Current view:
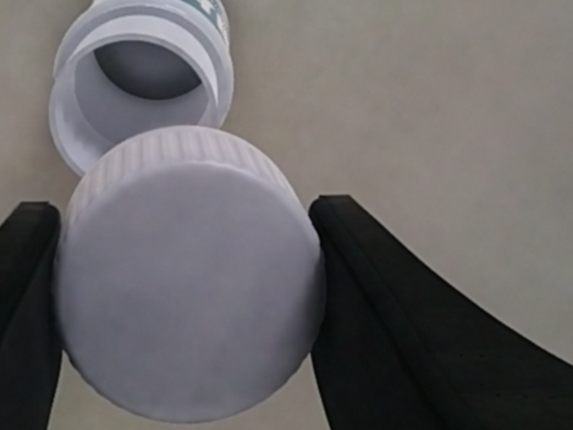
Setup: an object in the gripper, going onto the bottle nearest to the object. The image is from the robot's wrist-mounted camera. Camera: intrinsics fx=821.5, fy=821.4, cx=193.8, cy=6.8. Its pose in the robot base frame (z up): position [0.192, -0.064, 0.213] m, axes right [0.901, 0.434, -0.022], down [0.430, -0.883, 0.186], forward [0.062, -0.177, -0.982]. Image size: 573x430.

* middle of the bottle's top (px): [133, 115]
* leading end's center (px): [183, 242]
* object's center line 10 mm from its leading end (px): [187, 270]
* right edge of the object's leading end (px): [300, 260]
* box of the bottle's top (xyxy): [48, 33, 217, 195]
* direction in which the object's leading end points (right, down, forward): [-0.07, -0.08, 0.99]
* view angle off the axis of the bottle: 19°
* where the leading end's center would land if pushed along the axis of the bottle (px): [188, 166]
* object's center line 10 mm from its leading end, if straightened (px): [180, 277]
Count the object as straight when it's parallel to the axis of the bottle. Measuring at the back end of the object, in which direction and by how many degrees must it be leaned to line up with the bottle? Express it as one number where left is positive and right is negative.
+4°
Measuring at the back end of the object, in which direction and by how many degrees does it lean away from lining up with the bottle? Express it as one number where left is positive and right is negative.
-4°
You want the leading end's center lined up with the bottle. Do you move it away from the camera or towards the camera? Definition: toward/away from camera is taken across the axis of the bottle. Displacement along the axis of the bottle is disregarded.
towards
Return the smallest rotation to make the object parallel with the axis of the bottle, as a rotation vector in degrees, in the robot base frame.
[8, -2, 0]
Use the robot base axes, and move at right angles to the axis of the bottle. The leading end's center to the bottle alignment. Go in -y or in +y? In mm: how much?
4.2 mm +y
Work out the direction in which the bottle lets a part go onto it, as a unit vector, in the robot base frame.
[0.00, 0.00, -1.00]
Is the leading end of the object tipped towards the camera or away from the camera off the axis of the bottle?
away
